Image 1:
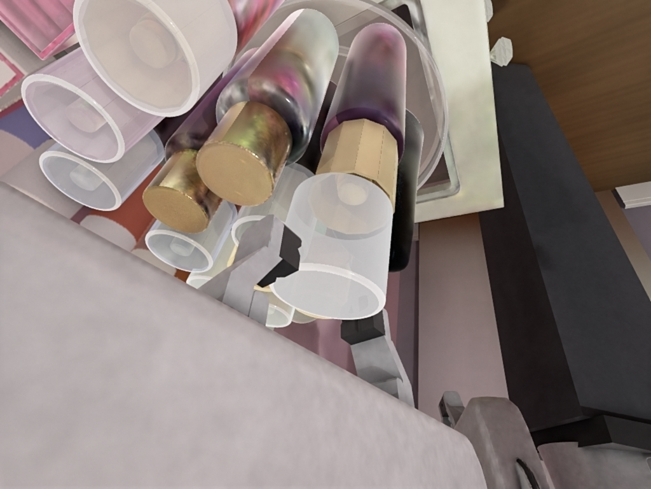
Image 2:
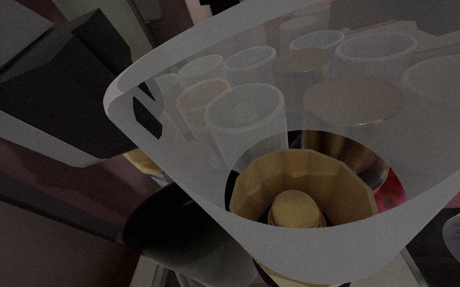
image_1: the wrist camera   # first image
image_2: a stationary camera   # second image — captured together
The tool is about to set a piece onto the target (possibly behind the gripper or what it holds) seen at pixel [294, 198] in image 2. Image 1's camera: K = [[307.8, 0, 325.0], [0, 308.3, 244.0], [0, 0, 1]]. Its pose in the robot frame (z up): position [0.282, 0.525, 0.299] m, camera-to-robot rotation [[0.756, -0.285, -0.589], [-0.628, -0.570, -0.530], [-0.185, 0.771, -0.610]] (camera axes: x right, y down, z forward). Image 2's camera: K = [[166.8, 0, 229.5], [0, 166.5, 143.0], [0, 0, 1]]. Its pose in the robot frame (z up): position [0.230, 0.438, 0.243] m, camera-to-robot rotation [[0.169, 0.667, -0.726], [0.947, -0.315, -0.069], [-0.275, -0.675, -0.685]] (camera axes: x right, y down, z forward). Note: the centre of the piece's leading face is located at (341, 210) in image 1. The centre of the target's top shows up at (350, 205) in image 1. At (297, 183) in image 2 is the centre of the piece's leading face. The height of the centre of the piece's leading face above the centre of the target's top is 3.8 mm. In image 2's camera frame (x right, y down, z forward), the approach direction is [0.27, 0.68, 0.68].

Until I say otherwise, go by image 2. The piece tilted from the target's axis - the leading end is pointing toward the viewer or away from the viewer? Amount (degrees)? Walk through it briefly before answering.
Leading end at (297, 183)
30 mm back along its center line: (283, 102)
If it were straight, that would be at (298, 102)
The difference has a component of 1.8 px away from the viewer
At about 3.0 px/mm, that's 1.8 / 3.0 = 0.6 mm
Its rear end leans asin(0.6 / 30) = 1° that way, so its leading end points toward the viewer
So: toward, 1°
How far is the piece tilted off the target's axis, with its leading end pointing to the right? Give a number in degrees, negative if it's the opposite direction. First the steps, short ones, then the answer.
Leading end at (297, 183)
30 mm back along its center line: (283, 102)
If it were straight, that would be at (298, 102)
The difference has a component of 14.6 px to the left
At about 5.53 px/mm, that's 14.6 / 5.53 = 2.6 mm
Its rear end leans asin(2.6 / 30) = 5° that way, so its leading end points to the right
So: 5
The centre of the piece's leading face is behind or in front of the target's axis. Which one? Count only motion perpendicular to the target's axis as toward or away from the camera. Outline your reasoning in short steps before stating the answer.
Image 2: leading end at (297, 183), target at (294, 198)
Image 1: leading end at (341, 210), target at (350, 205)
Let g be the gap along the axis, d the offset away from image 2's camera, and s the offset to the right in image 2
s ≈ 1.0 mm
In image 2 it looks 4.7 mm out along the axis: 0.43 g + 0.9 d - 0.02 s = 4.7
In image 1 it looks 2.8 mm out along the axis: 0.7 g + 0.24 d - 0.67 s = 2.8
Solving: g = 3.8 mm, d = 3.4 mm
So: behind
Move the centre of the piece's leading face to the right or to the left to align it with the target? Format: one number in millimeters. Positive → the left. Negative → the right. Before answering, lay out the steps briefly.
Leading end at (297, 183), target at (294, 198)
Gap along the axis ≈ 3.8 mm
Pushed straight on, it lands at (297, 189)
Its miss has a component of 3.3 px to the right
Scale that way ≈ 3.35 px/mm
Offset = 3.3 / 3.35 = 1.0 mm
So: 1.0
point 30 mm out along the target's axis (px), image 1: (340, 254)
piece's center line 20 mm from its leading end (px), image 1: (335, 244)
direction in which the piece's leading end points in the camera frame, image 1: [0.18, -0.82, 0.54]
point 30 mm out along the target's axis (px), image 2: (292, 129)
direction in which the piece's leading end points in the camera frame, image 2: [0.35, 0.69, 0.64]
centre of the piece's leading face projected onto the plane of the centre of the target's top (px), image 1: (343, 204)
